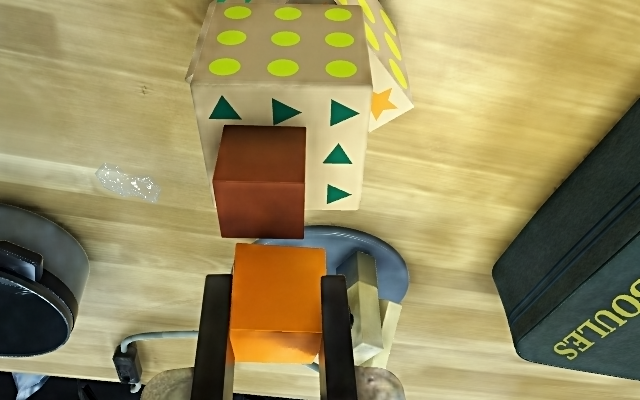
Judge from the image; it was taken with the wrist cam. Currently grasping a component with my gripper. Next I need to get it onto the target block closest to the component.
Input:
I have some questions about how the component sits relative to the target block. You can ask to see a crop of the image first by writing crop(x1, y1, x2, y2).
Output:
crop(140, 120, 370, 350)
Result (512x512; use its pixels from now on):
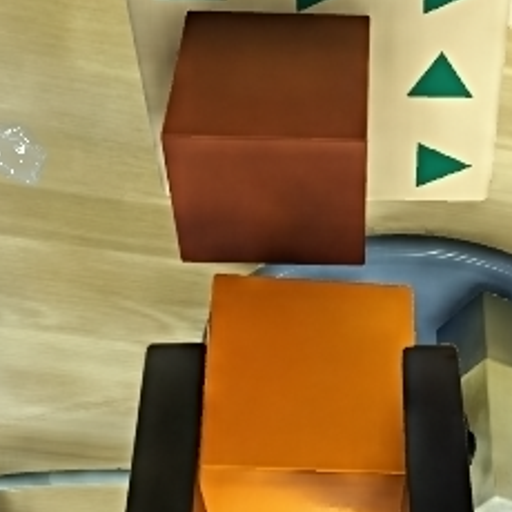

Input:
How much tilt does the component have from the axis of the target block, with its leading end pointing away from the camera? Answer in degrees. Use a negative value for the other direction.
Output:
-8

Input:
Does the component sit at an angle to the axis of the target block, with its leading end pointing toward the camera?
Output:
yes

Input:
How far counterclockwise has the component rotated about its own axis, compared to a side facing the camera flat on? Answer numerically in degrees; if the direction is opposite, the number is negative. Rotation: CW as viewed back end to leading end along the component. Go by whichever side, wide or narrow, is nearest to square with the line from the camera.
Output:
-6

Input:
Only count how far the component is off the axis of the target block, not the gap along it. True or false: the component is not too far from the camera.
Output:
False

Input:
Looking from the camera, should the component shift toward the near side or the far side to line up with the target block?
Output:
Near side

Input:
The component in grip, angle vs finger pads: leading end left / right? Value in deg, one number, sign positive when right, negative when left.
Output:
0

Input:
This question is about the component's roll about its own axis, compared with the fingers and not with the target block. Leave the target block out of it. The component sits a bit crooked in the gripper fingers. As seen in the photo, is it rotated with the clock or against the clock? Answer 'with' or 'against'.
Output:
with

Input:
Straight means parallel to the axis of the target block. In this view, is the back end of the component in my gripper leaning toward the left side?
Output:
No

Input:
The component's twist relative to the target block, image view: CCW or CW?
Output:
CW

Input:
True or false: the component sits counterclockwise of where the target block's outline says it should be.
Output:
False.

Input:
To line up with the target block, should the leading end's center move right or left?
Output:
left

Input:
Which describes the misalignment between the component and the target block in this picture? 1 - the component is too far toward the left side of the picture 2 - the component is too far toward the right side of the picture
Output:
2
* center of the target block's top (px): (268, 206)
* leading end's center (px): (303, 324)
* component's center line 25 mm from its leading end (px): (299, 506)
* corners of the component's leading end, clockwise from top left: (213, 271), (413, 284), (379, 370), (204, 361)
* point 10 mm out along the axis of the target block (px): (262, 265)
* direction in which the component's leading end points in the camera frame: [-0.03, -0.82, 0.58]
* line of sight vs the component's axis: 62 degrees

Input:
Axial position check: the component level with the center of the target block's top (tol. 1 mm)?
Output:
no
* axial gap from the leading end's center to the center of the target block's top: 8.3 mm
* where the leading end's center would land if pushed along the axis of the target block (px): (306, 276)
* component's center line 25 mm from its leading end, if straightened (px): (291, 493)
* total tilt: 9 degrees
